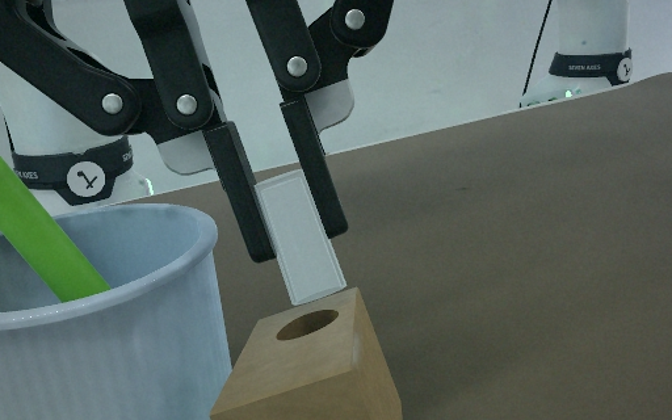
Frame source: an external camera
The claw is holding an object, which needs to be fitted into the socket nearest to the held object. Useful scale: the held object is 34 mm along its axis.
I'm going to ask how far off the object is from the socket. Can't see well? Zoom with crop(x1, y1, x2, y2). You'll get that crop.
crop(210, 110, 460, 360)
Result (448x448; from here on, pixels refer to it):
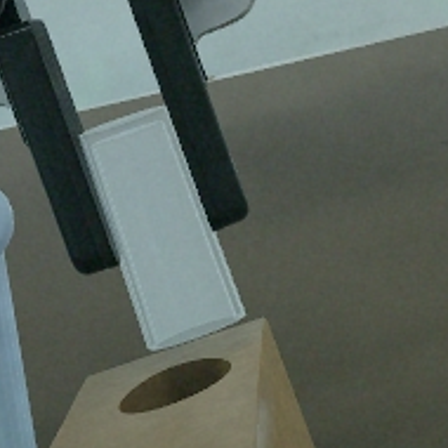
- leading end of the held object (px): x=197, y=331
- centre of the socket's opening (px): x=174, y=384
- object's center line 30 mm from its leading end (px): x=132, y=147
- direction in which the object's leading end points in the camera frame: [0.33, 0.94, 0.00]
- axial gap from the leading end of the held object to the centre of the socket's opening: 4 mm
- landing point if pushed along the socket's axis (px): x=206, y=356
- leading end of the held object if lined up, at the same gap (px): x=164, y=357
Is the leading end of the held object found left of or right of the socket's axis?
right
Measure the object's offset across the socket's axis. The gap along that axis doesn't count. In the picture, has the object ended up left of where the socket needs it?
No
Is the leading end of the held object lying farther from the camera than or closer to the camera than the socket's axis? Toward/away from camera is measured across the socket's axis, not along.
farther
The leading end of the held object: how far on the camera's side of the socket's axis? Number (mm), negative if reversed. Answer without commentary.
-7
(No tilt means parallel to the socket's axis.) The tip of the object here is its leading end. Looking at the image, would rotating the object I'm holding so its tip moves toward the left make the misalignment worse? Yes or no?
Yes
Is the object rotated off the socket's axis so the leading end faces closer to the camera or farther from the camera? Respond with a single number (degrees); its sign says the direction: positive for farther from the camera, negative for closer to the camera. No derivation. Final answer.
-8
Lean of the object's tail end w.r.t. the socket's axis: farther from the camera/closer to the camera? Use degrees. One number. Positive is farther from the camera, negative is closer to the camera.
8
